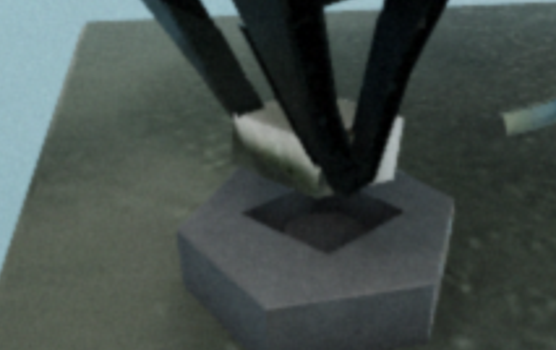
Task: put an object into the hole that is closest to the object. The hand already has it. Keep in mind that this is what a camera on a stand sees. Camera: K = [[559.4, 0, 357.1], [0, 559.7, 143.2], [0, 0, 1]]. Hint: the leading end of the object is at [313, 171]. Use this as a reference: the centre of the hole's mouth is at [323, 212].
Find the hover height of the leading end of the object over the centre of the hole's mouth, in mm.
19.5
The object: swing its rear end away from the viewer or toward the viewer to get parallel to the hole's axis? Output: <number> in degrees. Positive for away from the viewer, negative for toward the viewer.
-9
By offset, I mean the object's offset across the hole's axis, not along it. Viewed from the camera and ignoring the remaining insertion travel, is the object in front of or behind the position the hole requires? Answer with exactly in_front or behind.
in_front
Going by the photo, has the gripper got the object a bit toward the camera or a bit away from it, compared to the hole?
A bit toward the camera, 6.1 mm.
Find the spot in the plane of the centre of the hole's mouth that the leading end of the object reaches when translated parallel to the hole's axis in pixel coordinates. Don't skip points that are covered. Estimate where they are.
[313, 222]
